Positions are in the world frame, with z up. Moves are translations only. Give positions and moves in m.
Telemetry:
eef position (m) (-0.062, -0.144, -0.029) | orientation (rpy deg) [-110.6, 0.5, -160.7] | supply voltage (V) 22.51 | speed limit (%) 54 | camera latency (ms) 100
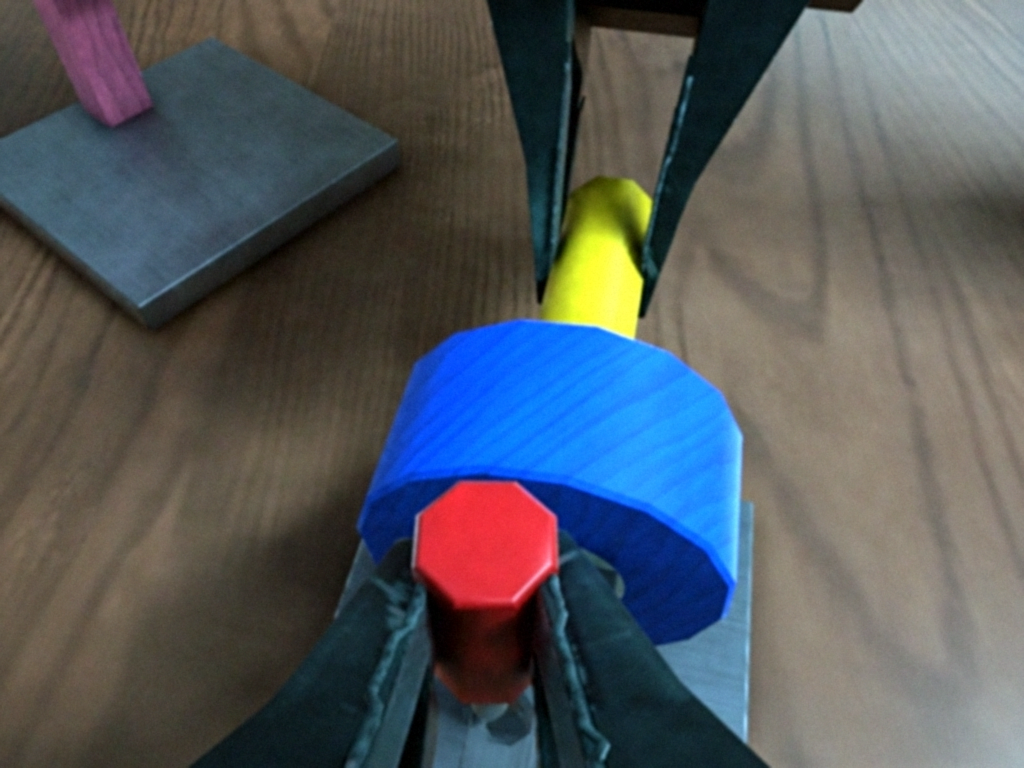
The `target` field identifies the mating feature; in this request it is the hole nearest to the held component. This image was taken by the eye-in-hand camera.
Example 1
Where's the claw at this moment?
(-0.062, -0.144, -0.029)
